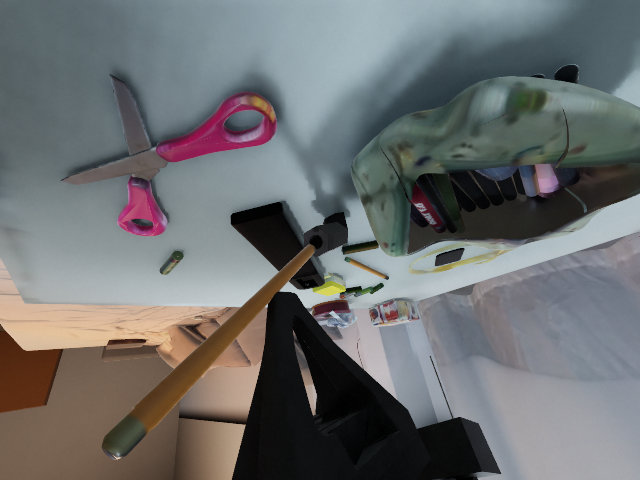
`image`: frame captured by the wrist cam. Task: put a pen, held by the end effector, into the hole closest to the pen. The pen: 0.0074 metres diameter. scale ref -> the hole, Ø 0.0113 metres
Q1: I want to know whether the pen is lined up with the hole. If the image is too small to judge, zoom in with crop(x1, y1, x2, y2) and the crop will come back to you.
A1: crop(260, 210, 360, 310)
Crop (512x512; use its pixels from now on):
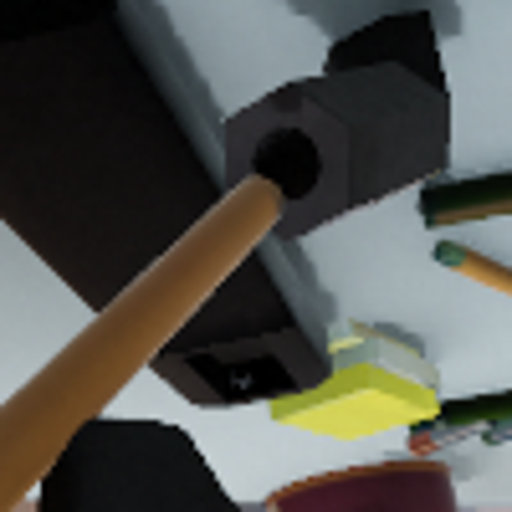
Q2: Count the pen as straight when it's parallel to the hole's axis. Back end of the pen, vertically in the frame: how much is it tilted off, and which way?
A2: 11.6°, down
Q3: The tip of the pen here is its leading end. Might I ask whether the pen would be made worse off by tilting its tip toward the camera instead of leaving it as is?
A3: No
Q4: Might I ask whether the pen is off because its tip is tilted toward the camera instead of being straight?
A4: No
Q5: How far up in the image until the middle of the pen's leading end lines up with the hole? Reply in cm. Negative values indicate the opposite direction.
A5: +0.37
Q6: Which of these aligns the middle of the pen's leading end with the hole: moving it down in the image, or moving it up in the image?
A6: up
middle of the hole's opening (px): (286, 163)
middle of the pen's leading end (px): (262, 198)
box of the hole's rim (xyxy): [252, 125, 320, 201]
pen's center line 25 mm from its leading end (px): (195, 265)
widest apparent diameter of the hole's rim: 76 px
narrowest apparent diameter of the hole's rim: 66 px
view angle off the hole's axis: 28.7°
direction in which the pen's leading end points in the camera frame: [0.30, -0.30, 0.91]
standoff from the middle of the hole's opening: 1.06 cm
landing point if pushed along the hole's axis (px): (295, 186)
